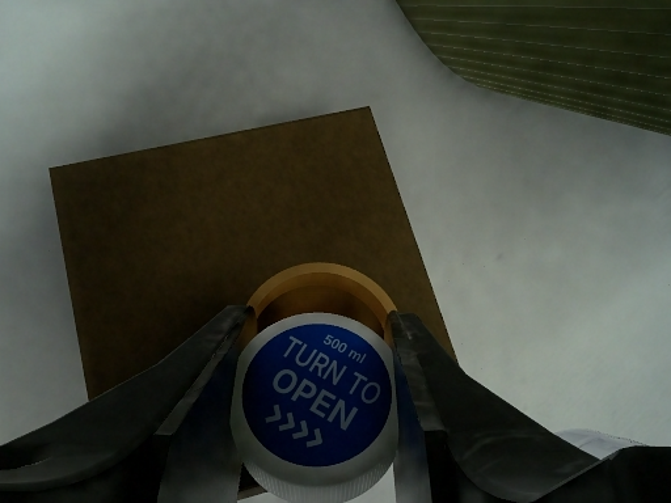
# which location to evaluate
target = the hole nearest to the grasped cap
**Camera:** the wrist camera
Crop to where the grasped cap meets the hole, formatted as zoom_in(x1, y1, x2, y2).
zoom_in(160, 183, 480, 503)
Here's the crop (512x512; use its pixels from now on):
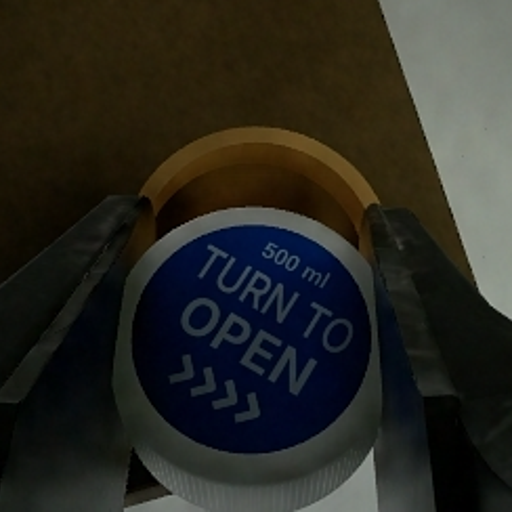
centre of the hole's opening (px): [259, 254]
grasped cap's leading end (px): [253, 379]
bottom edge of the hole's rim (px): [258, 375]
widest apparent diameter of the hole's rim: 239 px
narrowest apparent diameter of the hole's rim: 230 px
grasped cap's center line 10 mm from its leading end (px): [252, 349]
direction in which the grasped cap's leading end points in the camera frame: [0.00, 0.51, 0.86]
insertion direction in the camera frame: [-0.10, 0.37, 0.93]
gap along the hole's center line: 19.4 mm
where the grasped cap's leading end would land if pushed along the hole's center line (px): [241, 402]
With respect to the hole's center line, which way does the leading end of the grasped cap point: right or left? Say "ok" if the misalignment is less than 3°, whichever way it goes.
right
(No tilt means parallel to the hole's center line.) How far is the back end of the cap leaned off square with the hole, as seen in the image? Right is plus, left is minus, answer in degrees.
-5°
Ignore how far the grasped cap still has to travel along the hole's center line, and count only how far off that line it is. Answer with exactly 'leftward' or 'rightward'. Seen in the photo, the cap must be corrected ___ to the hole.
rightward
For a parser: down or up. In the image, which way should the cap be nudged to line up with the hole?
up
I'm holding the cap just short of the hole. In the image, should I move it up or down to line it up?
up
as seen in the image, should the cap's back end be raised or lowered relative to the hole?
it should be lowered.
